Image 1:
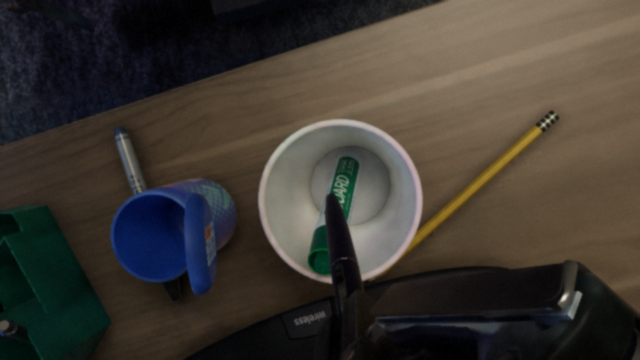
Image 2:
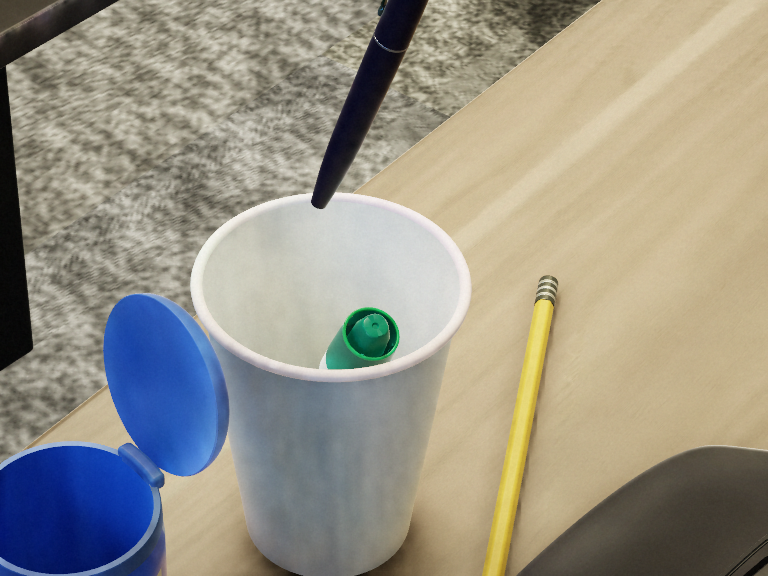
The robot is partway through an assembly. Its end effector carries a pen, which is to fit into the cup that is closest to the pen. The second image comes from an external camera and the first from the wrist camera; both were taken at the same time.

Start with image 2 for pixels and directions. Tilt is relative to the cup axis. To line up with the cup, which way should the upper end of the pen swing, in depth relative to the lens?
Away from the lens
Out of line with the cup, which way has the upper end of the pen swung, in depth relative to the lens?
Toward the lens
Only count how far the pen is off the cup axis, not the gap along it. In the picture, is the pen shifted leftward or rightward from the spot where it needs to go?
It's shifted leftward.
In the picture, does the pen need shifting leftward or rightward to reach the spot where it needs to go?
It needs shifting rightward.
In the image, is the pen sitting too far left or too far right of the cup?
Left
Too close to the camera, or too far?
Too far.
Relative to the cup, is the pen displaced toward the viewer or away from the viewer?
Away from the viewer
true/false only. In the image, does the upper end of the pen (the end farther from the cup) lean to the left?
false
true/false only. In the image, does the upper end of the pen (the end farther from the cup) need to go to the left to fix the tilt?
true
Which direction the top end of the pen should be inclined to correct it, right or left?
It should be inclined to the left.
